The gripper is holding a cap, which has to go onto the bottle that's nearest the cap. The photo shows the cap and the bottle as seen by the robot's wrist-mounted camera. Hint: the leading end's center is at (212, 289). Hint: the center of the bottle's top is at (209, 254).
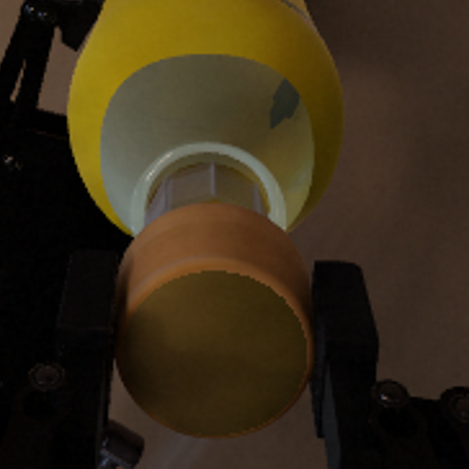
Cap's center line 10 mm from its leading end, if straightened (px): (214, 326)
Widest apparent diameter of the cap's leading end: 193 px
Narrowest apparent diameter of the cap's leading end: 173 px
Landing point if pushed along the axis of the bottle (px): (209, 193)
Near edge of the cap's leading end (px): (210, 200)
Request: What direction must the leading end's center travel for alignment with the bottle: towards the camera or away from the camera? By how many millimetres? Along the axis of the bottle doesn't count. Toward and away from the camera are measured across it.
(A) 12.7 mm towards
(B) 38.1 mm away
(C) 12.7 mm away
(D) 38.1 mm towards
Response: C
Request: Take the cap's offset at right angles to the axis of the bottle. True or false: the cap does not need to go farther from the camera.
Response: False
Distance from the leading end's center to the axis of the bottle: 12.7 mm
